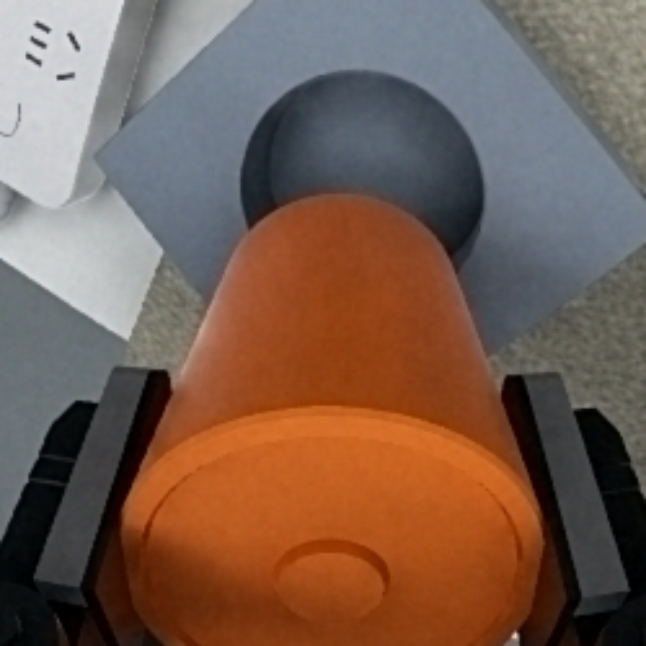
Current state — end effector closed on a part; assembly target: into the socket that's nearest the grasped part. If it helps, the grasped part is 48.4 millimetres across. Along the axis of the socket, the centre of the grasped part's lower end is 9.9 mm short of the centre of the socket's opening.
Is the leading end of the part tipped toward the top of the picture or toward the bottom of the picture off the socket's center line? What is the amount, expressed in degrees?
up, 1 degree

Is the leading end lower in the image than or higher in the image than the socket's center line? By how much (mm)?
lower, 21.0 mm

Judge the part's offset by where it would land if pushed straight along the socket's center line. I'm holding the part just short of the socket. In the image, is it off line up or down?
down

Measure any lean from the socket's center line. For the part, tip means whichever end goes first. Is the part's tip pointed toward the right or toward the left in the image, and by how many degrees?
Toward the left, 13°

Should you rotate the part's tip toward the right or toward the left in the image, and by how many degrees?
Toward the right, 13°

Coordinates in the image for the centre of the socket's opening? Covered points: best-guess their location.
(357, 195)

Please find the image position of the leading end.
(339, 305)

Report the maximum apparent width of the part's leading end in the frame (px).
236 px

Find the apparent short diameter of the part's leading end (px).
212 px

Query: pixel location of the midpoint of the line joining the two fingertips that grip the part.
(335, 445)

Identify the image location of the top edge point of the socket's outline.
(358, 69)

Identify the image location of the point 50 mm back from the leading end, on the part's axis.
(335, 440)

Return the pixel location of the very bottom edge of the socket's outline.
(356, 312)

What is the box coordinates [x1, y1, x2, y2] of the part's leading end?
[222, 192, 457, 405]

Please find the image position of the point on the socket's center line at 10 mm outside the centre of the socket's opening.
(346, 207)

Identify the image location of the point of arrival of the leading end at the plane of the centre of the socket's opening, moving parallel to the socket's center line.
(350, 288)

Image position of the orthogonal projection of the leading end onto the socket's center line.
(346, 207)
